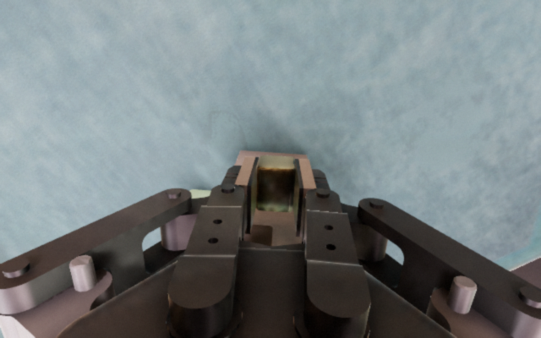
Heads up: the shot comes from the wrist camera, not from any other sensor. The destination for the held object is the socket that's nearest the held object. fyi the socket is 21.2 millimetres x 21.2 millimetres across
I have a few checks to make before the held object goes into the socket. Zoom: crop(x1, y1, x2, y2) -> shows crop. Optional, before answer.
crop(190, 150, 320, 280)
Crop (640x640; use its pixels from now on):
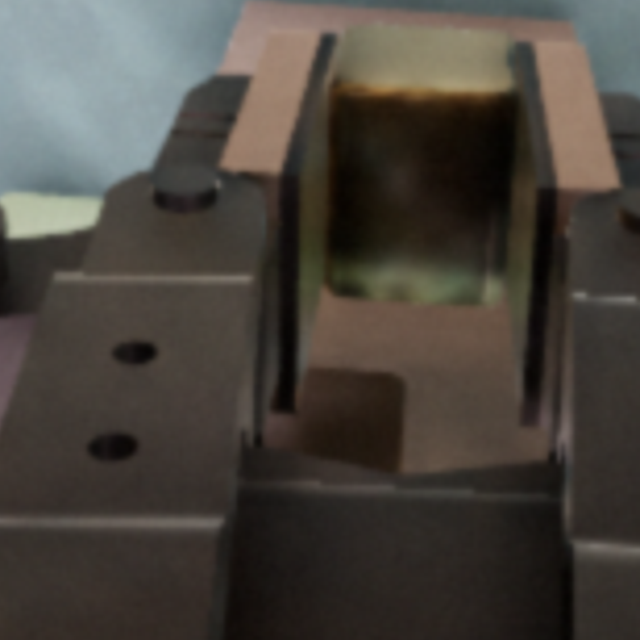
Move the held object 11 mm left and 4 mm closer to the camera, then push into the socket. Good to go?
Yes. It's already straight, so go ahead.
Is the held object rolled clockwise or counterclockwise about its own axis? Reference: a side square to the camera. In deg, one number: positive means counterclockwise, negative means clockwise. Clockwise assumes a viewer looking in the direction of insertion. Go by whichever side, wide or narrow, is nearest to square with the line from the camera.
-1
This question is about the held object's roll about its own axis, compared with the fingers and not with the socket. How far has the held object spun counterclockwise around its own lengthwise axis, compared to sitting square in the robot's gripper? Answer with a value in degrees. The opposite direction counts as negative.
-1
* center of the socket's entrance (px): (303, 419)
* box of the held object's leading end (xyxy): [321, 218, 503, 312]
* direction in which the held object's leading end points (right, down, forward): [-0.04, 0.92, 0.38]
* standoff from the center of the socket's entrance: 17 mm
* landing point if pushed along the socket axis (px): (405, 405)
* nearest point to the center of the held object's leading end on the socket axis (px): (309, 274)
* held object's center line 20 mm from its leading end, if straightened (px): (428, 82)
